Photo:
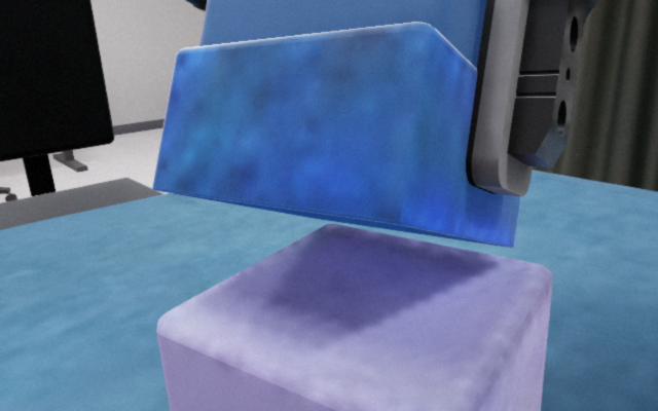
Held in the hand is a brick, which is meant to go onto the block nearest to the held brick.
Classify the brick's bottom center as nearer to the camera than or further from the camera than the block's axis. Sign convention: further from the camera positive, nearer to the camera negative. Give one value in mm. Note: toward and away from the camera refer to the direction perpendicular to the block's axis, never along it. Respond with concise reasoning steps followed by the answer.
Bottom at (342, 220), block at (365, 287)
Gap along the axis ≈ 15.3 mm
Pushed straight on, it lands at (344, 279)
Its miss has a component of 8.2 px further from the camera
Scale that way ≈ 1.9 px/mm
Offset = 8.2 / 1.9 = 4.3 mm
Final answer: 4.3

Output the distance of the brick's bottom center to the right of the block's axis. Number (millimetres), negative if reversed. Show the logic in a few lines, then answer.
Bottom at (342, 220), block at (365, 287)
Gap along the axis ≈ 15.3 mm
Pushed straight on, it lands at (344, 279)
Its miss has a component of 20.4 px to the left
Scale that way ≈ 4.17 px/mm
Offset = 20.4 / 4.17 = 4.9 mm
Final answer: -4.9

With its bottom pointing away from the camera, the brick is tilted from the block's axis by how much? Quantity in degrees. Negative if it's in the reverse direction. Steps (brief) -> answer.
If it were straight, the brick would be seen about 70° from end-on
It's seen about 91° from end-on
Its back end leans 91 - 70 = 21° further from the camera, so its bottom points nearer to the camera
Final answer: -21

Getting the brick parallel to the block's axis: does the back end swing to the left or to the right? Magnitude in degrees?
Left, 11 degrees

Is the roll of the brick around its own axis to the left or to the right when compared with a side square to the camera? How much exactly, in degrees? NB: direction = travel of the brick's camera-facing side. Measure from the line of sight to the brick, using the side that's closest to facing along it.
Left, 34 degrees

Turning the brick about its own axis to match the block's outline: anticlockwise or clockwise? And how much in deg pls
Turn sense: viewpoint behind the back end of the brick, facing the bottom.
Anticlockwise, 2 degrees

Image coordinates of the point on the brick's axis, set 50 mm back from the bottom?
(375, 14)

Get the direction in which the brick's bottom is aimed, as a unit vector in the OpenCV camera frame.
[-0.16, 0.99, -0.04]
